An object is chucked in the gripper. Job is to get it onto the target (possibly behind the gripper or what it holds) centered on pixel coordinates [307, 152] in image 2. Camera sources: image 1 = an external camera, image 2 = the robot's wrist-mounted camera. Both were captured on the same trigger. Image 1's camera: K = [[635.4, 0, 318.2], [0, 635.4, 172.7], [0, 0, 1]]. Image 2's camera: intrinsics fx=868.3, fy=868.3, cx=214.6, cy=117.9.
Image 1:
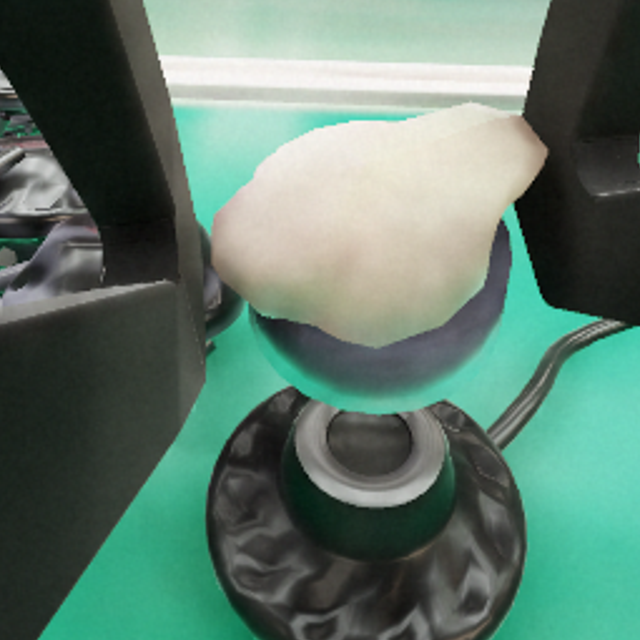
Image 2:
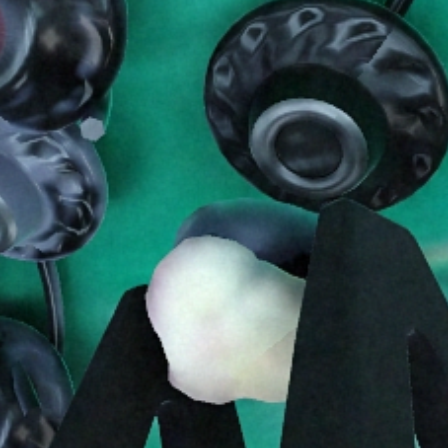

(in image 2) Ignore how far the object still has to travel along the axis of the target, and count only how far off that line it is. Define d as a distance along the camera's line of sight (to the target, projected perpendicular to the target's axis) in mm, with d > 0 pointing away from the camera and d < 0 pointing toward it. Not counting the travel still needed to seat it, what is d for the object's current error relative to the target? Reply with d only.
2.1
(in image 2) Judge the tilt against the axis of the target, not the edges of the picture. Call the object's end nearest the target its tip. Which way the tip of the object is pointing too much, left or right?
It points too much to the left.
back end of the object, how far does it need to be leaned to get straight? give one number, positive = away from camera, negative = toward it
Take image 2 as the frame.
-12°
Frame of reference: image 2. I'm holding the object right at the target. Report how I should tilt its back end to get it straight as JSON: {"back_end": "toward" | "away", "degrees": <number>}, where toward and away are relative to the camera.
{"back_end": "toward", "degrees": 12}
